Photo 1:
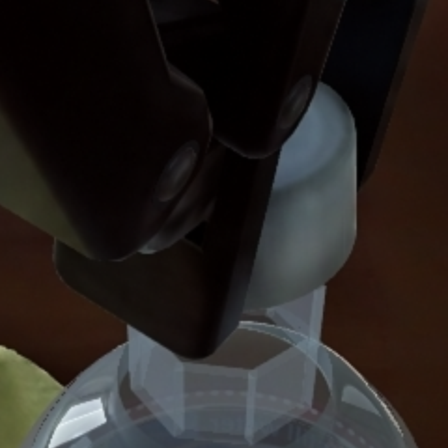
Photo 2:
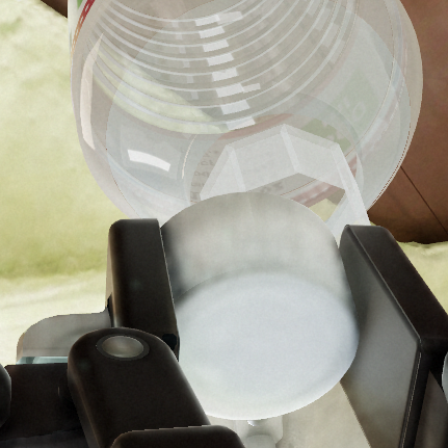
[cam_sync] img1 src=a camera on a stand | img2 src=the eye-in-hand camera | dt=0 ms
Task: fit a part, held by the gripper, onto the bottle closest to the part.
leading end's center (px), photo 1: (237, 229)
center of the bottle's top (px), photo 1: (229, 303)
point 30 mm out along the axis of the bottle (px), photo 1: (236, 112)
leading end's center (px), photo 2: (238, 272)
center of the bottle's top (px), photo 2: (292, 235)
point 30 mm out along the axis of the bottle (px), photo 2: (334, 361)
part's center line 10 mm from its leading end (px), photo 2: (247, 317)
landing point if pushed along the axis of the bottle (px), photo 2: (235, 258)
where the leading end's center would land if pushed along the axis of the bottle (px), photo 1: (236, 251)

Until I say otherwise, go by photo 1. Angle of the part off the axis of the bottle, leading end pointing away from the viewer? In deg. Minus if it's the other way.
-2

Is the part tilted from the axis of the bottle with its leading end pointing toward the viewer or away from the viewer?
toward

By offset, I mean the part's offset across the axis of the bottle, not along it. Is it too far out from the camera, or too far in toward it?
Too far out from the camera, 9.2 mm.

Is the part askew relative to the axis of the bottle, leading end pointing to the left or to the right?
right
